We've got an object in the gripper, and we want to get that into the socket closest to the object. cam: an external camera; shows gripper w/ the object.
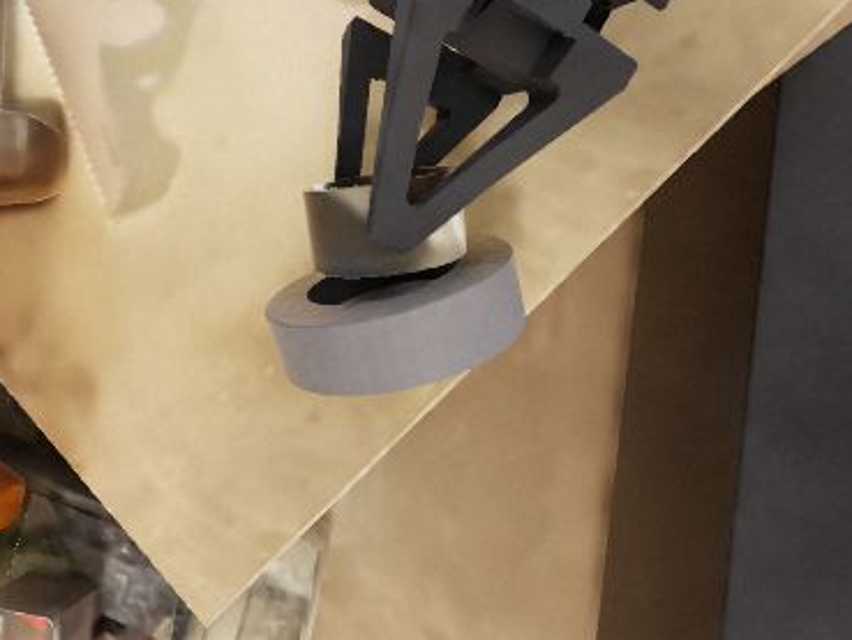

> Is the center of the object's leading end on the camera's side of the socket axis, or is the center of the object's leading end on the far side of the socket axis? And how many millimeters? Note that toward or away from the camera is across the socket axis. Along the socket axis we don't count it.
Unclear from this view: somewhere between 7.0 mm to the camera's side and 7.0 mm to the far side. I'd look again from closer, or from another side.
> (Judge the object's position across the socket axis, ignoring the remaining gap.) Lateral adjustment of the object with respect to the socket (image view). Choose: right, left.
Left
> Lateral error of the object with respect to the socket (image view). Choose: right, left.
Right
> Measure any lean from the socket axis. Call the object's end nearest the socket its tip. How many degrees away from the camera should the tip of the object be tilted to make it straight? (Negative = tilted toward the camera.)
2°
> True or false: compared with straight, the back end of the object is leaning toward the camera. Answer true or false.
false
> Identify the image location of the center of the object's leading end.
(387, 258)
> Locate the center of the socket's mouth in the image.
(381, 274)
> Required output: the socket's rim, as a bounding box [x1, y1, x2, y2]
[307, 247, 459, 305]
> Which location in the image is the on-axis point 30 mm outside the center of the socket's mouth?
(360, 197)
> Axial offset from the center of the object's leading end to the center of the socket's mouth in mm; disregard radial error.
5.4 mm
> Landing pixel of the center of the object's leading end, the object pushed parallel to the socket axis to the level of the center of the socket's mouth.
(391, 272)
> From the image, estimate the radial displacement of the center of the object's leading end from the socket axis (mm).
3.8
